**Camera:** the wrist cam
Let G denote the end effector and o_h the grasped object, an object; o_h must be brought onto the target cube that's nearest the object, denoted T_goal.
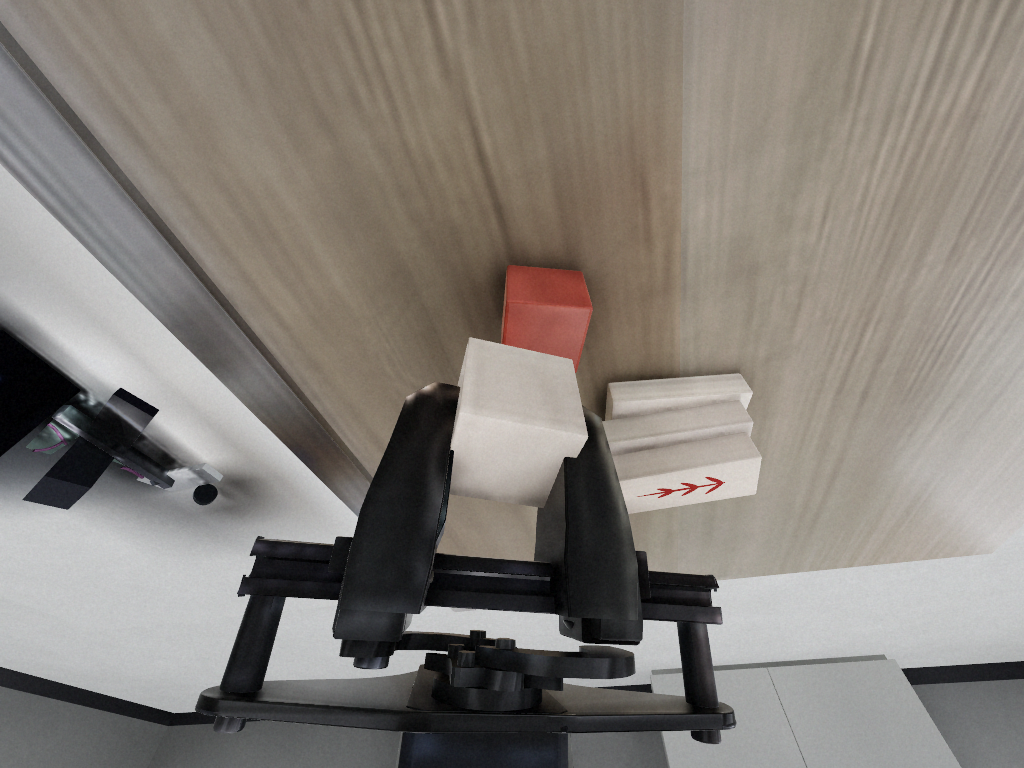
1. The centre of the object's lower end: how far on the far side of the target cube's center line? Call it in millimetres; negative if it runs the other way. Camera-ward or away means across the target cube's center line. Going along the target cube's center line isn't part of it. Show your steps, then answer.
Leading end at (508, 387), target cube at (544, 340)
Gap along the axis ≈ 30.0 mm
Pushed straight on, it lands at (509, 329)
Its miss has a component of 12.7 px closer to the camera
Scale that way ≈ 2.41 px/mm
Offset = 12.7 / 2.41 = 5.3 mm
Answer: -5.3

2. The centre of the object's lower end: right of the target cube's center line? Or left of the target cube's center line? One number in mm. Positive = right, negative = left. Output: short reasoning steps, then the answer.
Leading end at (508, 387), target cube at (544, 340)
Gap along the axis ≈ 30.0 mm
Pushed straight on, it lands at (509, 329)
Its miss has a component of 34.2 px left
Scale that way ≈ 2.89 px/mm
Offset = 34.2 / 2.89 = 11.8 mm
Answer: -11.8

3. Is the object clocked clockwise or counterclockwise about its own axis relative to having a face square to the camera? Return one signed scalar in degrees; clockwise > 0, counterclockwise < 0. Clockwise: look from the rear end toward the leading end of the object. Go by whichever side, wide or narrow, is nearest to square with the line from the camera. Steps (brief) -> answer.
Across its leading end, its midline runs from (459, 377) to (555, 396)
Square to the camera, that would run from (458, 387) to (558, 387)
So it's rolled about 15° clockwise
Answer: 15

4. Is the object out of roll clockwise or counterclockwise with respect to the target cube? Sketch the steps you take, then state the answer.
Across its leading end, its midline runs from (459, 377) to (555, 396)
Matched to the target cube, that would run from (458, 384) to (557, 390)
So it's rolled about 10° clockwise
Answer: clockwise

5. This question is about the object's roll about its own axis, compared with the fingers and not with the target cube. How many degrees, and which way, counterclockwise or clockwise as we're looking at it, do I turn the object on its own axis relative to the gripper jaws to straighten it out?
6 degrees counterclockwise

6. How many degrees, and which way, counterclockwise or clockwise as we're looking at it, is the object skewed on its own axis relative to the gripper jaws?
6 degrees clockwise

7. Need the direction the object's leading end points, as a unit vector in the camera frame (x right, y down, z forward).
[-0.01, -0.64, 0.77]

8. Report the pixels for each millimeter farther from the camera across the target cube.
2.4

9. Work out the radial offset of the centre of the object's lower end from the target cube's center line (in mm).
13.0
